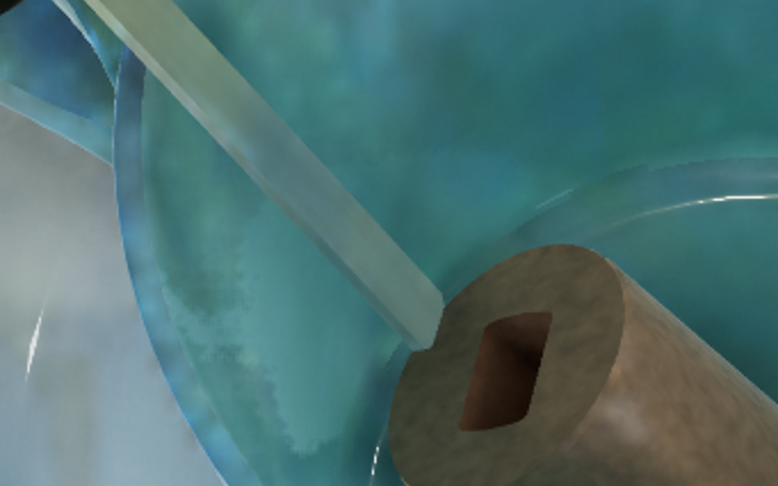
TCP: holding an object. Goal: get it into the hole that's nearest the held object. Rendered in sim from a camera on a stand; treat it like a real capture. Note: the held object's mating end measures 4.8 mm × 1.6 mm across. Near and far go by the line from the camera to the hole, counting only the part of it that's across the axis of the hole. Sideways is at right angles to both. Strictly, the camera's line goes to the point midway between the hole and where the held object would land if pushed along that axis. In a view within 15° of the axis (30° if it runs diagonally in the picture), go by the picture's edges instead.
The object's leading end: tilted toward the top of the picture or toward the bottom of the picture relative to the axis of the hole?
down

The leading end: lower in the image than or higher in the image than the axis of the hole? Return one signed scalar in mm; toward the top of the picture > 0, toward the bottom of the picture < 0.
-0.9

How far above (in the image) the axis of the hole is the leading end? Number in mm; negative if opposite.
-0.9

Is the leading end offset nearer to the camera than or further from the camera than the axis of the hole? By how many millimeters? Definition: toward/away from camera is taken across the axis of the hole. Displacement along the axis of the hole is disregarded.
1.7 mm further

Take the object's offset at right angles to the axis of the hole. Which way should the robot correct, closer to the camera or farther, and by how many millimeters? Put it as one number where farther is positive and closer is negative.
-1.7 mm

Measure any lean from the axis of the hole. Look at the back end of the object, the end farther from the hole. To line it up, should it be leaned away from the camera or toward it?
Away

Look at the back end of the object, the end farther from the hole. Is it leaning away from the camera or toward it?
Toward it
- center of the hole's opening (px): (505, 371)
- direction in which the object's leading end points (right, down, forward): [0.44, 0.52, 0.73]
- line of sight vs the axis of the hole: 53°
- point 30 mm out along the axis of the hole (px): (230, 140)
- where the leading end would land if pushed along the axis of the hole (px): (486, 371)
